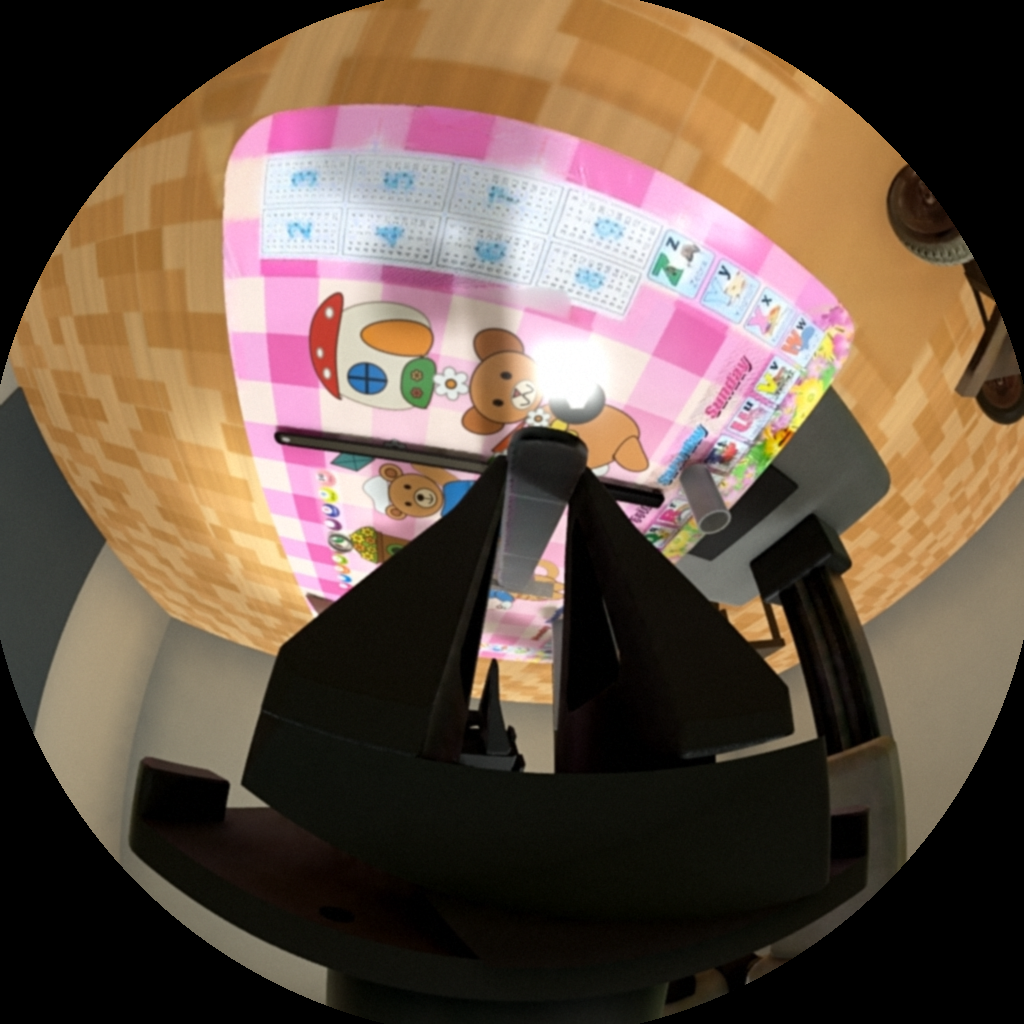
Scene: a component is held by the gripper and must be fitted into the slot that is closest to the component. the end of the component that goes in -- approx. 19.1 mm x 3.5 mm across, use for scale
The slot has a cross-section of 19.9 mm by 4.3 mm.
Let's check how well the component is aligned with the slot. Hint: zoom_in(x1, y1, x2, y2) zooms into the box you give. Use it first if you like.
zoom_in(470, 540, 570, 640)
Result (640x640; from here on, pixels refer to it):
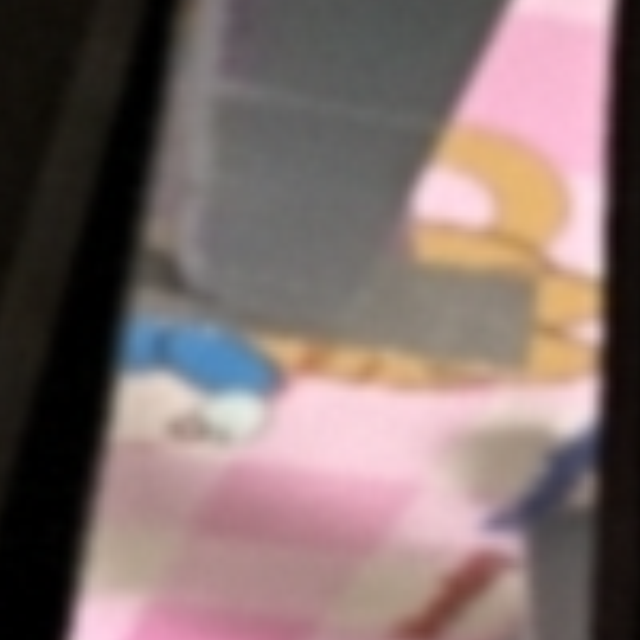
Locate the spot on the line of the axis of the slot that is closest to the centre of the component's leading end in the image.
(225,281)
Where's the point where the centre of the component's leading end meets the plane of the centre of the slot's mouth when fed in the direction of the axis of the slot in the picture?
(260,293)
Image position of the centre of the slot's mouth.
(222,281)
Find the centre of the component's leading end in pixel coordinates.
(264,293)
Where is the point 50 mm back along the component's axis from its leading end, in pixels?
(293,188)
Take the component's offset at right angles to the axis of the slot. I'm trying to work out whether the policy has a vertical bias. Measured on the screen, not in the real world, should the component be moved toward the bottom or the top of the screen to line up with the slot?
Top
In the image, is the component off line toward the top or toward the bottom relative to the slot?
Toward the bottom
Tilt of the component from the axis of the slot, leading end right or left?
right
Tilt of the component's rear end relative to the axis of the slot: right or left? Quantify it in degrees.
left, 9°
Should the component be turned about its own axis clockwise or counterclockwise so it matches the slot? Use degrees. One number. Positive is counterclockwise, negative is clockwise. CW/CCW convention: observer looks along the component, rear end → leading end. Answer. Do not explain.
4
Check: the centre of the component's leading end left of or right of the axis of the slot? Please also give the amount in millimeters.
right, 4 mm
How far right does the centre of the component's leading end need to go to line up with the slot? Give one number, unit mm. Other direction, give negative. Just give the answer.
-4
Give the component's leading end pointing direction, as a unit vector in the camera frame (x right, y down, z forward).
[-0.05, 0.38, 0.92]
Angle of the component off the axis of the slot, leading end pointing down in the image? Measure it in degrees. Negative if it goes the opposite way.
11
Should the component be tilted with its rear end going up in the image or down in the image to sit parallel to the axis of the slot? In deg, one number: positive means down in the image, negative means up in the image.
11
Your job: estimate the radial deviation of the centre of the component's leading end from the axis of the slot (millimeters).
4 mm
